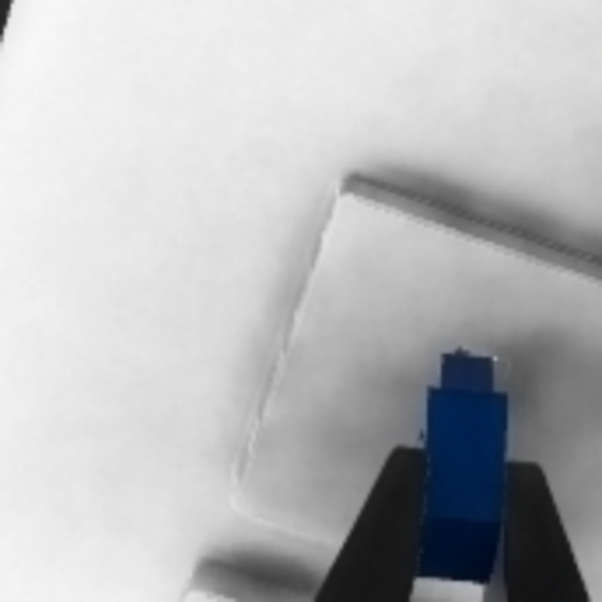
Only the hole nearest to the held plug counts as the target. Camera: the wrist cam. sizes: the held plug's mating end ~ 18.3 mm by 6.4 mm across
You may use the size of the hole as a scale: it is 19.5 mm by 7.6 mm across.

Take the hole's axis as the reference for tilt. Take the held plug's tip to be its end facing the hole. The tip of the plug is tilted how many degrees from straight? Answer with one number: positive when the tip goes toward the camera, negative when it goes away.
+9°
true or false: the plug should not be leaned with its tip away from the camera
false
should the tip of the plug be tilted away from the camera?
yes
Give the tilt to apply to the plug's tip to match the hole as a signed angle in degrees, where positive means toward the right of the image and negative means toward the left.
-4°
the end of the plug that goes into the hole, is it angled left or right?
right
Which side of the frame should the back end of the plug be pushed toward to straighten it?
Right
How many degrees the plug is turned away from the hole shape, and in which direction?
15° counterclockwise
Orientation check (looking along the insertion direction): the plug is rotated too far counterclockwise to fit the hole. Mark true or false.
True
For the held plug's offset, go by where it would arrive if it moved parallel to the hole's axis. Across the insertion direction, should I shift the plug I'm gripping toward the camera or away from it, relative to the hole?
I should shift it away from the camera.
